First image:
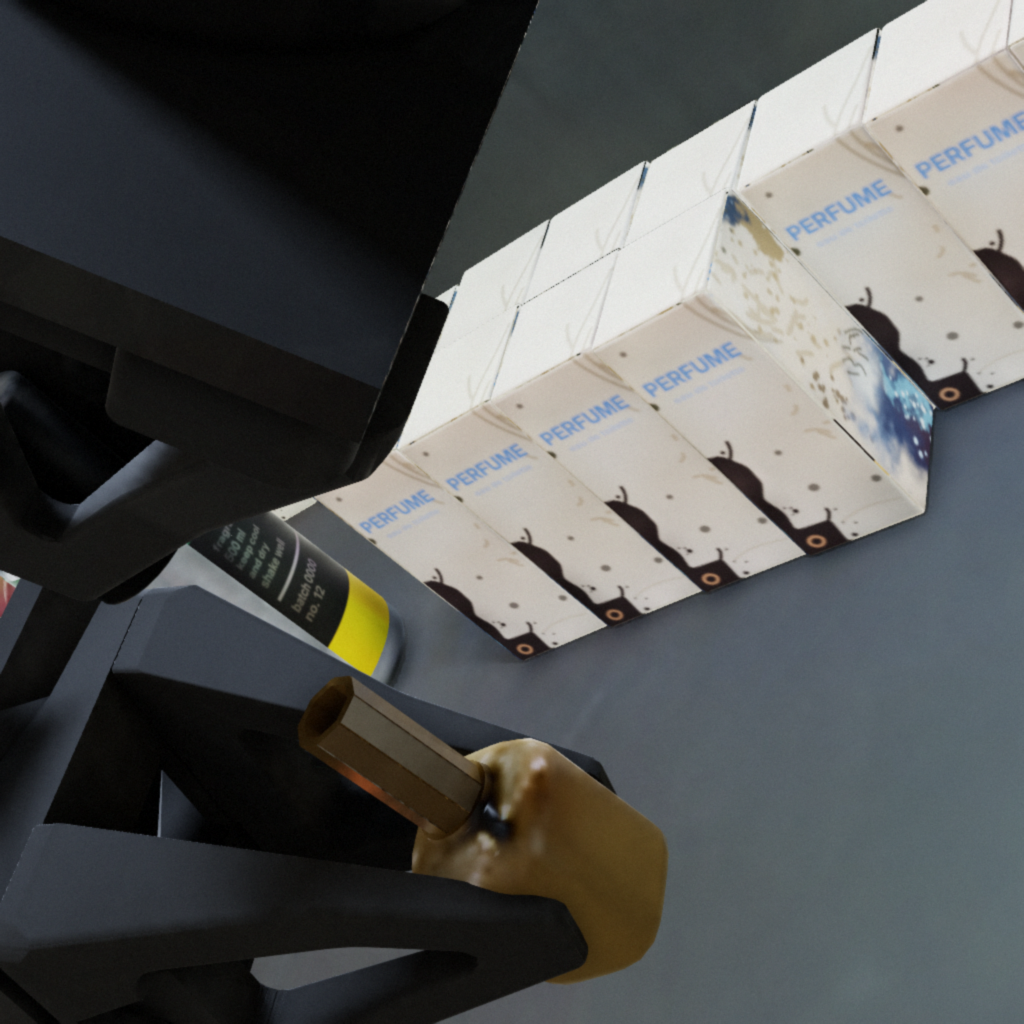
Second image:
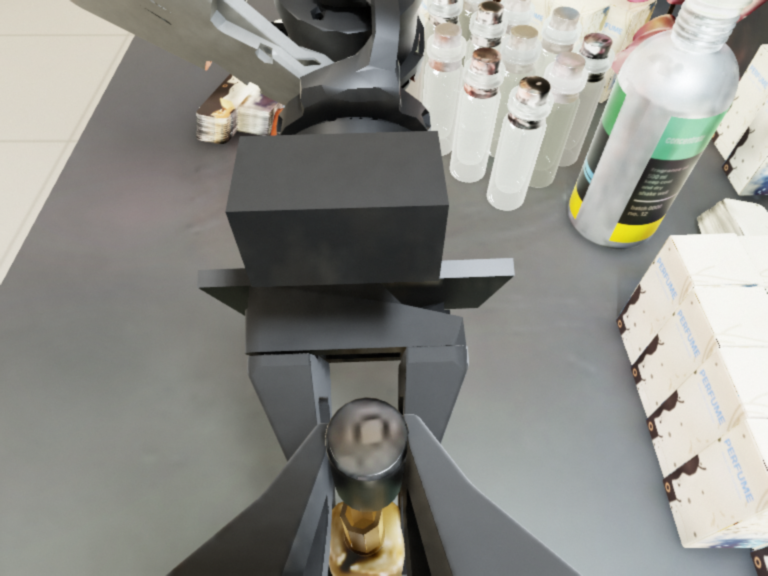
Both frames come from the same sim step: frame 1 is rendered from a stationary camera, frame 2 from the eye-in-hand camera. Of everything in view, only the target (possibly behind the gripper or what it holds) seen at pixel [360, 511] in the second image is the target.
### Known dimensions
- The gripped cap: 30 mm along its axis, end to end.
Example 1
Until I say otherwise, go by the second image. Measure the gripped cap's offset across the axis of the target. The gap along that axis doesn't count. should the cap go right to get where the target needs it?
no

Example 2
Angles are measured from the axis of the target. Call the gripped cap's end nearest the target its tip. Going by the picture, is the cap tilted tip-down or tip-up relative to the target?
tip-up

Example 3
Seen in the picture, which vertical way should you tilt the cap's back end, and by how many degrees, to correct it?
Up, 3°
